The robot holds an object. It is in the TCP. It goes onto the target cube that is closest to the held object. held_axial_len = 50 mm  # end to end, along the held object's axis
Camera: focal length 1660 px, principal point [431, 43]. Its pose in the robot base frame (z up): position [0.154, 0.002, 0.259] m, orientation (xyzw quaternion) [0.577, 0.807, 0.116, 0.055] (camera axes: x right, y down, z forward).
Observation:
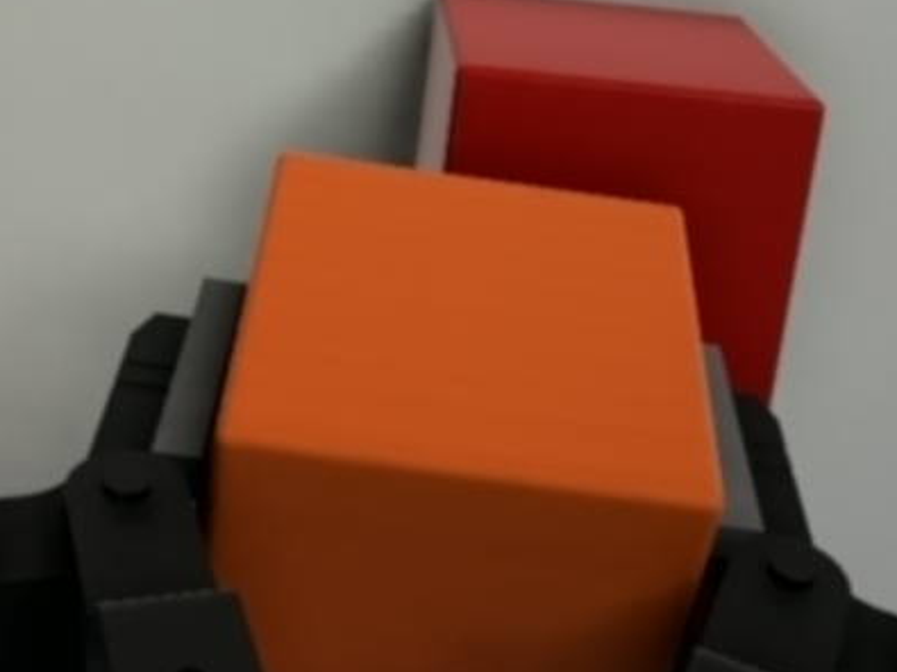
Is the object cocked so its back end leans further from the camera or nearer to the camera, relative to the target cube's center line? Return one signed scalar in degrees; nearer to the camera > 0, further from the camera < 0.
-13.7

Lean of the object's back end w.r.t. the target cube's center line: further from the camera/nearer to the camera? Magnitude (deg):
13.7° further

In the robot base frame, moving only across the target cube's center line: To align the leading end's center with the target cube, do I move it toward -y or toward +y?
+y

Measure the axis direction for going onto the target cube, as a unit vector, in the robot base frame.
[0.00, 0.00, -1.00]

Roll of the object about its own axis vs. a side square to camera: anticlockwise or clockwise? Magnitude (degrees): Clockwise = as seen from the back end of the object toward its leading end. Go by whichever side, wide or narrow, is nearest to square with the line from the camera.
6.0° clockwise

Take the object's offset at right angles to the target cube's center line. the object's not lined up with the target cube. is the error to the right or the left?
to the left

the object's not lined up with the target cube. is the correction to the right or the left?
to the right

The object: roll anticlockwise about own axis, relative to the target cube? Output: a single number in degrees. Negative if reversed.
-1.2

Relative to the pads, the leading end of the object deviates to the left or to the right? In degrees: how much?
0.2° right

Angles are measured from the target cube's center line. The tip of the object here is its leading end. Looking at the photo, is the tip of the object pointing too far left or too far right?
It's pointing too far right.

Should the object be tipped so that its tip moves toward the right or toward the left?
Its tip should move toward the left.

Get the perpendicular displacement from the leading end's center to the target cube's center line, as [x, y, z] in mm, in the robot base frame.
[-12.6, 20.0, 0.0]
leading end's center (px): [452, 331]
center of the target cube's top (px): [617, 260]
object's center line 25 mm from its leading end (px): [444, 470]
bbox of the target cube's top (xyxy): [413, 66, 830, 441]
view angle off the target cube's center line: 23.7°
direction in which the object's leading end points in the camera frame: [0.05, -0.50, 0.87]
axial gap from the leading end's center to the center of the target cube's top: 10.1 mm
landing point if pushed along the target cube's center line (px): [447, 300]
